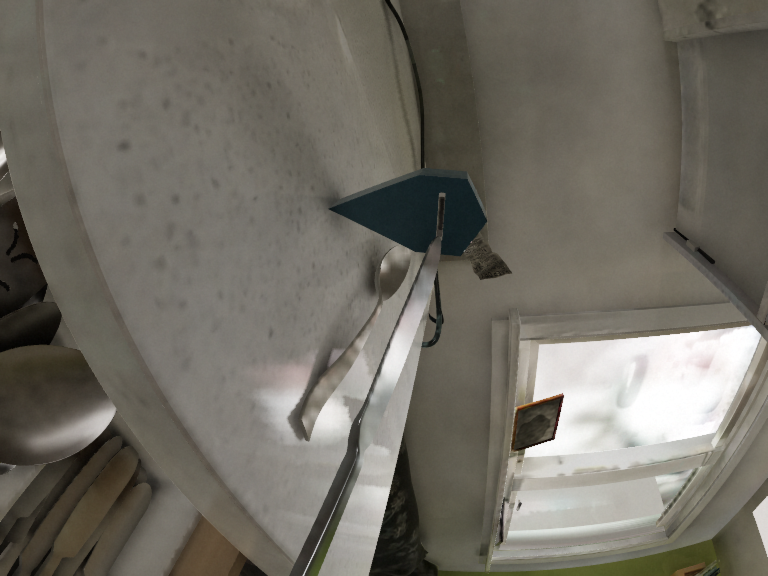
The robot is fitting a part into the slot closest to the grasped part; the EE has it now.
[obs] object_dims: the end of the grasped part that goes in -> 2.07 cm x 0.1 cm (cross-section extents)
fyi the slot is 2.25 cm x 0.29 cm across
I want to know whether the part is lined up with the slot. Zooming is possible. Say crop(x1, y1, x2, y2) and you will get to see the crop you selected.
crop(340, 140, 560, 360)
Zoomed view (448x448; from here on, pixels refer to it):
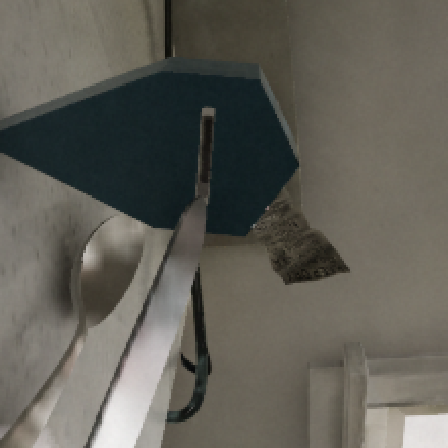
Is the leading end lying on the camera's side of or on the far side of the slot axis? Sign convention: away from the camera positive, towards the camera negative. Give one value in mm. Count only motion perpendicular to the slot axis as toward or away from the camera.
3
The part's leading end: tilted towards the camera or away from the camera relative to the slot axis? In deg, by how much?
22.4° towards
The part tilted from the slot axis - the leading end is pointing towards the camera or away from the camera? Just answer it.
Towards
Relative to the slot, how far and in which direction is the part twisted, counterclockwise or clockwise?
It's twisted 3.4° counterclockwise.
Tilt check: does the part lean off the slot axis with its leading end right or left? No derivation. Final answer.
Right
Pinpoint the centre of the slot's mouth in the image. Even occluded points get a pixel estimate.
(204, 157)
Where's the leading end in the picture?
(204, 207)
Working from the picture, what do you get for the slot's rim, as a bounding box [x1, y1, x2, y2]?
[196, 114, 213, 198]
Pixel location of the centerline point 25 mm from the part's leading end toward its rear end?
(174, 286)
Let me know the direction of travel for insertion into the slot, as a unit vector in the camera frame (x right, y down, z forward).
[0.20, -0.46, 0.86]
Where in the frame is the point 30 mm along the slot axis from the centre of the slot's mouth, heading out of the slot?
(196, 195)
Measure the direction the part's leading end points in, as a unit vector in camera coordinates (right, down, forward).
[0.34, -0.73, 0.59]
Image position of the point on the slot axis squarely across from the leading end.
(196, 194)
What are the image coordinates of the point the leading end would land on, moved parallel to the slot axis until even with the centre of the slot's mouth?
(211, 167)
